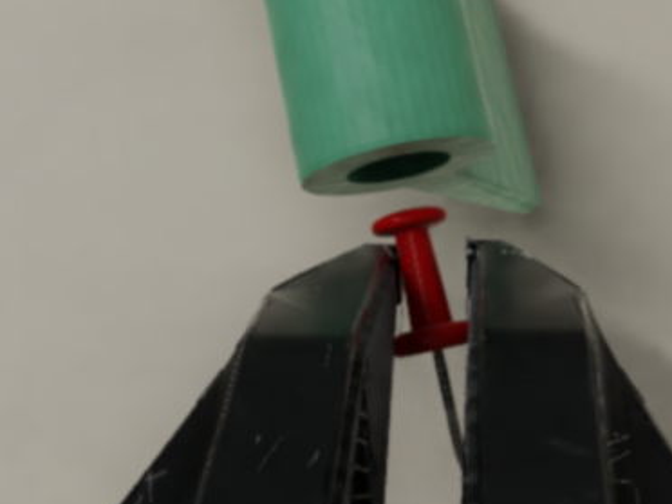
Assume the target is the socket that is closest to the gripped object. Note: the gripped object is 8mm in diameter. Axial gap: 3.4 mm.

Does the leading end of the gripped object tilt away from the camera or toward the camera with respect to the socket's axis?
Toward
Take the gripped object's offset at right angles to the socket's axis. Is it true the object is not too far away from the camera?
No
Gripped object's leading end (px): (406, 210)
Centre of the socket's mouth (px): (398, 168)
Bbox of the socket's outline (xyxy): [346, 151, 450, 183]
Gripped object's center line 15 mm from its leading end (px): (442, 375)
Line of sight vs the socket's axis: 77°
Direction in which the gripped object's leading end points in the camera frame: [-0.21, -0.97, 0.15]
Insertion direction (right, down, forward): [-0.20, -0.96, 0.21]
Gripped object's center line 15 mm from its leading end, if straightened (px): (441, 375)
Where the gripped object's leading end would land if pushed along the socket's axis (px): (398, 173)
